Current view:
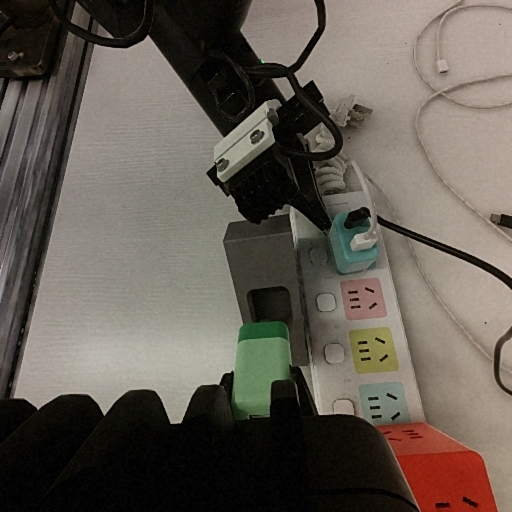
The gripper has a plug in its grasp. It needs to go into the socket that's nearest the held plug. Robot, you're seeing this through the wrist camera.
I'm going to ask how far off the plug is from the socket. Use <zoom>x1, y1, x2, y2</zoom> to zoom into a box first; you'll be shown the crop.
<zoom>180, 220, 420, 460</zoom>
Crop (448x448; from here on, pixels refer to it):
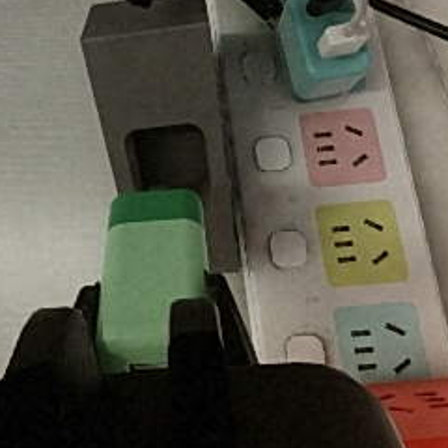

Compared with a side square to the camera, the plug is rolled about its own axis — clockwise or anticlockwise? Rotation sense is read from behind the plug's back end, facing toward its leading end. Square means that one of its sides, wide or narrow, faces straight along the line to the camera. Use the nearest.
Anticlockwise

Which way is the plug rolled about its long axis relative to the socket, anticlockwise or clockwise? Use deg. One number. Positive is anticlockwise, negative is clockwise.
-3

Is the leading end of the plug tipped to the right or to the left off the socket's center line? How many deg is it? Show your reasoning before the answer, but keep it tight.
Leading end at [160, 201]
50 mm back along its center line: [161, 346]
If it were straight, that would be at [158, 345]
The difference has a component of 2.9 px to the right
At about 4.15 px/mm, that's 2.9 / 4.15 = 0.7 mm
Its back end leans asin(0.7 / 50) = 1° that way, so its leading end points to the left
Final answer: Left, 1 degree

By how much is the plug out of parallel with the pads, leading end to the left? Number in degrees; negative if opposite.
-1

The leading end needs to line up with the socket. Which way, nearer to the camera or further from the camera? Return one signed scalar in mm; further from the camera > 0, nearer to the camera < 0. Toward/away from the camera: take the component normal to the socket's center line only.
12.5

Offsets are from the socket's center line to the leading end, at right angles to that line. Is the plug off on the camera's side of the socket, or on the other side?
the camera's side

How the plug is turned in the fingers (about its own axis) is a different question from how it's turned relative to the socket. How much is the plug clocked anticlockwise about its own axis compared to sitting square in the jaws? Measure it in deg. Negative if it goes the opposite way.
0

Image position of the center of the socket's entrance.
[170, 174]

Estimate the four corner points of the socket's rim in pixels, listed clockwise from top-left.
[121, 131], [202, 121], [215, 214], [141, 221]

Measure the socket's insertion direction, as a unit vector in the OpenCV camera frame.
[0.04, -0.47, 0.88]

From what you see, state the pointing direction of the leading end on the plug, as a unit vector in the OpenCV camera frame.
[0.03, -0.48, 0.88]

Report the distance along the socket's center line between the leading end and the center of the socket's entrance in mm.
29.2 mm

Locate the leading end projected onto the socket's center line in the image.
[170, 230]
